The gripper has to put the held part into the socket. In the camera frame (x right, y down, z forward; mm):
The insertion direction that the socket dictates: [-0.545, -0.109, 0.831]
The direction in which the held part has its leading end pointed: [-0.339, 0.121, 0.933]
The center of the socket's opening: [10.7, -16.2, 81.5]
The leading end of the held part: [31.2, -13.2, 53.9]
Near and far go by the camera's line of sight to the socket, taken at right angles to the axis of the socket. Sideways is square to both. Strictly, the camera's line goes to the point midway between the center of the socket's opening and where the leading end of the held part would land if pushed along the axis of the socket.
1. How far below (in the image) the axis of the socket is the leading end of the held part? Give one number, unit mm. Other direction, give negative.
-0.4
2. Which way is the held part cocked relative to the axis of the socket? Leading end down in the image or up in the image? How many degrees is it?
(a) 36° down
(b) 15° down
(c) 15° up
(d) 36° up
b
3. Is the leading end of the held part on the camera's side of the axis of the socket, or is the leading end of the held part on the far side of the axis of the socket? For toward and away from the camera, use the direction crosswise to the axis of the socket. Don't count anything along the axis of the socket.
far side
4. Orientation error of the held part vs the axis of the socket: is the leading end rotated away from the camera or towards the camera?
away
